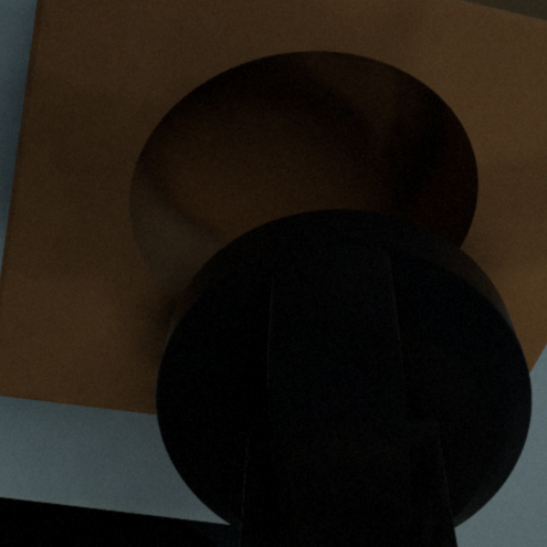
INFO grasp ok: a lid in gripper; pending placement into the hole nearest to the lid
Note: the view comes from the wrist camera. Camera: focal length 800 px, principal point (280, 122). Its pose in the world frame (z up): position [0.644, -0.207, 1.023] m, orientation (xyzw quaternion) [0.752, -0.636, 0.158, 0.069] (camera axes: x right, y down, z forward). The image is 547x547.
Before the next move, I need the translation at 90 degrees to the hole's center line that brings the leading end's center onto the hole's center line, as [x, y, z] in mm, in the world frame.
[21.1, 14.6, 14.5]
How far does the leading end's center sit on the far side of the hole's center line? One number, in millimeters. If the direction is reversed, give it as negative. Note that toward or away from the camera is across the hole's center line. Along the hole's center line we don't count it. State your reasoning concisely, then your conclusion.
Leading end at (339, 365), hole at (305, 209)
Gap along the axis ≈ 18.2 mm
Pushed straight in, it lands at (329, 306)
Its miss has a component of 99.8 px to the far side
Scale that way ≈ 3.39 px/mm
Offset = 99.8 / 3.39 = 29.4 mm
So: 29.4
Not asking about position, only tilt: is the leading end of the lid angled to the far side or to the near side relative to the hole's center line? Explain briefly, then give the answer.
Leading end at (339, 365)
30 mm back along its center line: (344, 467)
If it were straight, that would be at (362, 489)
The difference has a component of 20.9 px to the near side
At about 3.44 px/mm, that's 20.9 / 3.44 = 6.1 mm
Its back end leans asin(6.1 / 30) = 12° that way, so its leading end points to the far side
So: far side
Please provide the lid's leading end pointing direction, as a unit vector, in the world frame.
[0.47, -0.27, -0.84]
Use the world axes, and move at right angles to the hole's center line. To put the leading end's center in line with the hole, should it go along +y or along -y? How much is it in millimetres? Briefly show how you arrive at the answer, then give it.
Move right ≈ -1.3 mm, along [0.31, -0.88, 0.35]
Move to the far side ≈ -29.4 mm, along [-0.73, -0.46, -0.51]
y: -1.3 × -0.88 + -29.4 × -0.46 = 14.7 mm
So: 14.7 mm +y
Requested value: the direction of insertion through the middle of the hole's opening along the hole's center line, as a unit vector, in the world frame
[0.61, -0.10, -0.79]
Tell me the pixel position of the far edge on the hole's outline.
(328, 333)
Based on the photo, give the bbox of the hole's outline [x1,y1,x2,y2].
[130, 51, 477, 336]
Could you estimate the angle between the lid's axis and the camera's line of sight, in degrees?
36
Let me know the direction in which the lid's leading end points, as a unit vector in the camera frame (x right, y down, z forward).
[0.04, -0.33, 0.94]
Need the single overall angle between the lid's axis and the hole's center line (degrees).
13
